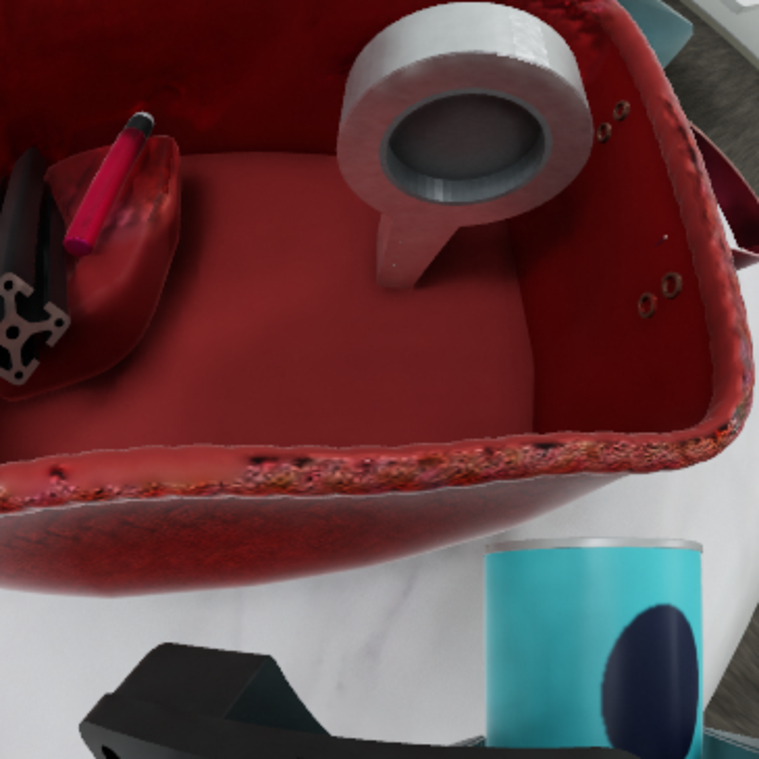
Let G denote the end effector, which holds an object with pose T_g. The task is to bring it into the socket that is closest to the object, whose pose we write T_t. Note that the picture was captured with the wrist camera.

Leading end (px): (592, 548)
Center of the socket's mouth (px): (465, 153)
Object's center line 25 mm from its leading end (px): (593, 635)
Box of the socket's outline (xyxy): [385, 94, 545, 201]
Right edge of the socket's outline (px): (545, 143)
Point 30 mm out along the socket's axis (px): (469, 206)
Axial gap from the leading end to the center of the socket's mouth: 161.4 mm
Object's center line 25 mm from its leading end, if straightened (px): (605, 633)
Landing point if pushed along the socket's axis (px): (526, 129)
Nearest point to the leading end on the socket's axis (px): (508, 561)
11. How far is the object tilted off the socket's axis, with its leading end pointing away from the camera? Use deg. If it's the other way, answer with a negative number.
3.0
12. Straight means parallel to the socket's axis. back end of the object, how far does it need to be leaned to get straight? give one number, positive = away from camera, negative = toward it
+3.0°
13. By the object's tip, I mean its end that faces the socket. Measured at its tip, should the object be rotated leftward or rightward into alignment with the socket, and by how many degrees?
Leftward, 8.1°
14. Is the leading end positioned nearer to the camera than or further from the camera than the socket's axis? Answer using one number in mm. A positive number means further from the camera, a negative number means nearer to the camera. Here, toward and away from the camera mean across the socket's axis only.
-9.5
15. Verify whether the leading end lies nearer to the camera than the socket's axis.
Yes
